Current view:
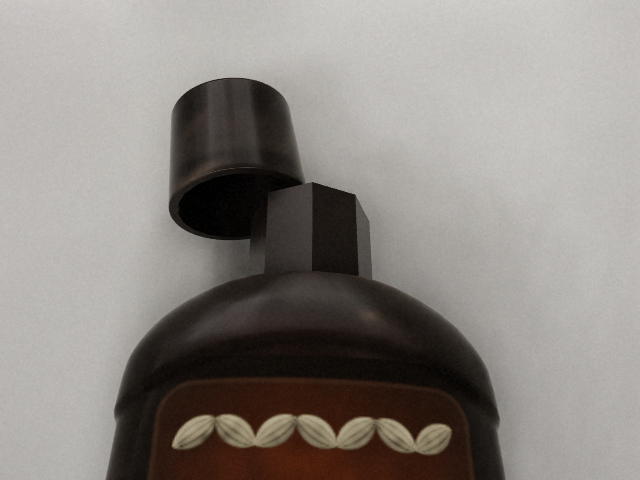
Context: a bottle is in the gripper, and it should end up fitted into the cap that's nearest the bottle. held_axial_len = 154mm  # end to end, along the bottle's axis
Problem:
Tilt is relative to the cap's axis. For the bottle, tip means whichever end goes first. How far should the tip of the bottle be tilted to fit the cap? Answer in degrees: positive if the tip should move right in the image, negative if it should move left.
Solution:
-7°
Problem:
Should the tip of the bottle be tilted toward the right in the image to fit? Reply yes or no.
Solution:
no
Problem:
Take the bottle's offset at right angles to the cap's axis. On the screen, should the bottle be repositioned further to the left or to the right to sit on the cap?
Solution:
It should be repositioned further to the left.
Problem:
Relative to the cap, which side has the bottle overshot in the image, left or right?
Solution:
Right
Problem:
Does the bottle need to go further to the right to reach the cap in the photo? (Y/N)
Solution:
N
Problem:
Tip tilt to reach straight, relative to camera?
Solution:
8° toward the camera.
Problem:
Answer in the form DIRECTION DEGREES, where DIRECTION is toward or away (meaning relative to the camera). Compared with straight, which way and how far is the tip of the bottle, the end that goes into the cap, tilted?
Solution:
away 8
